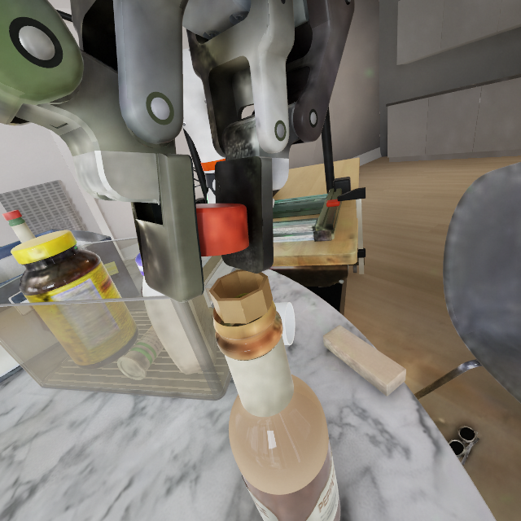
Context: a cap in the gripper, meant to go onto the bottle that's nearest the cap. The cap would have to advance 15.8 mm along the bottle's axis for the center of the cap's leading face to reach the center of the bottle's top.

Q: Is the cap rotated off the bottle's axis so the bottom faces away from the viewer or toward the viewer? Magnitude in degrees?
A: 8.6° toward

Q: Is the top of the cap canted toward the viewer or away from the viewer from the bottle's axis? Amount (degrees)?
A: 8.6° away

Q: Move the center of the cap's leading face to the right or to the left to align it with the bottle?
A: right

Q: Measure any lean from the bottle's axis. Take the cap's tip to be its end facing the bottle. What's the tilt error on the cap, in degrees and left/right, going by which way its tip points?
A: 13.2° left

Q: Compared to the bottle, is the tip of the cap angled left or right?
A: Left.

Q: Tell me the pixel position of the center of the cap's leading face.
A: (212, 246)

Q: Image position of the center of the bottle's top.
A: (238, 283)

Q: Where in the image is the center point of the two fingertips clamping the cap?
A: (214, 277)

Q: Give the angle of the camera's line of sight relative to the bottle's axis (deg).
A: 60.2

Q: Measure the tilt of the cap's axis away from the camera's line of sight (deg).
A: 78.1

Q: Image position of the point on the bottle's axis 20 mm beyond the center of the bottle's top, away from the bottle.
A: (223, 231)

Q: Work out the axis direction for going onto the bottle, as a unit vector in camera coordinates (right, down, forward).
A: [0.21, 0.87, 0.44]

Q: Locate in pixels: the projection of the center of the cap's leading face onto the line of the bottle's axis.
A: (226, 242)

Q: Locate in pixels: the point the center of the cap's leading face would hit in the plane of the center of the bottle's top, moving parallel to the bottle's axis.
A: (225, 287)
